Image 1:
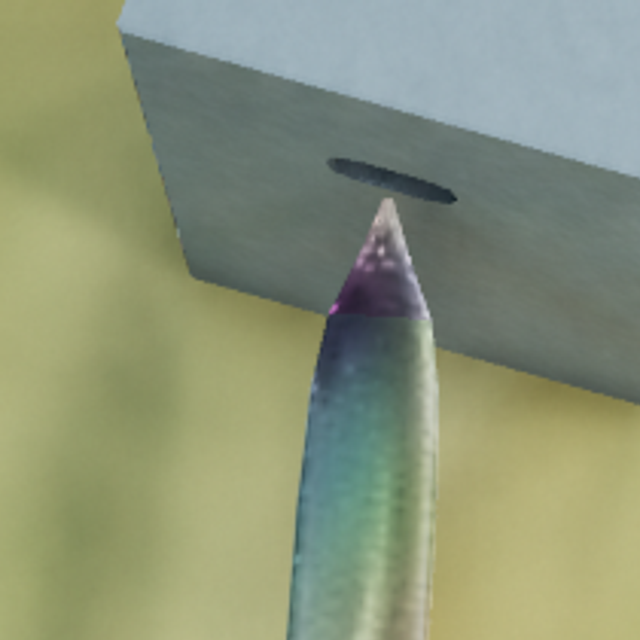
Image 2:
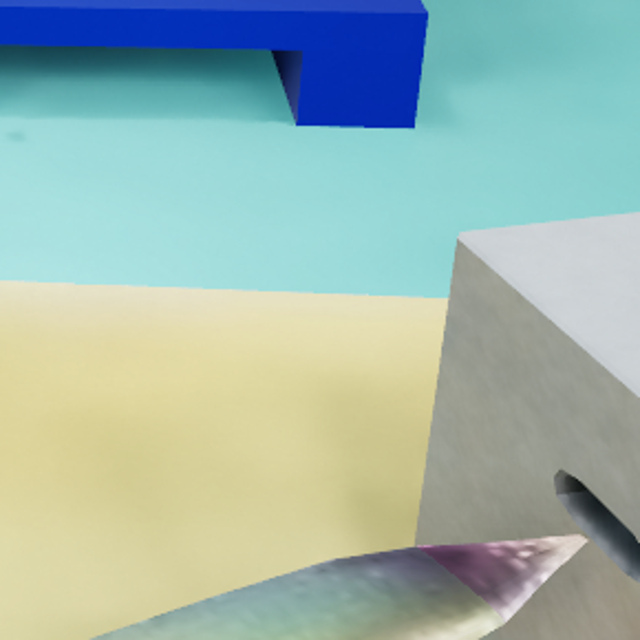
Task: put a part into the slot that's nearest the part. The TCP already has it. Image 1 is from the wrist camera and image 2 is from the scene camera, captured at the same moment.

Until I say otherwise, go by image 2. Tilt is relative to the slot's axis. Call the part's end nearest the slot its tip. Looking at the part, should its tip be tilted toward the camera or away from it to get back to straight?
toward
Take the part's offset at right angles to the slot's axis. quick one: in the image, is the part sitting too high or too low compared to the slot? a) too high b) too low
b
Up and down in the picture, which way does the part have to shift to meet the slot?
Up
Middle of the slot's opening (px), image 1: [391, 180]
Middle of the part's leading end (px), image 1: [388, 198]
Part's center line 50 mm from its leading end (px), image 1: [356, 619]
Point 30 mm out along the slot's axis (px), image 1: [312, 414]
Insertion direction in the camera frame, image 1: [0.27, -0.93, 0.27]
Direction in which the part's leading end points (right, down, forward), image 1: [0.05, -0.97, 0.24]
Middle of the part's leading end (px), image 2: [584, 537]
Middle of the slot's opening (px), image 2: [601, 525]
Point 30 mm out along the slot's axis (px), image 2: [298, 567]
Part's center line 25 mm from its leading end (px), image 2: [367, 615]
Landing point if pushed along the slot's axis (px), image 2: [600, 535]
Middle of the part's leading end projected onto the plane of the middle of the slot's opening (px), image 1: [392, 185]
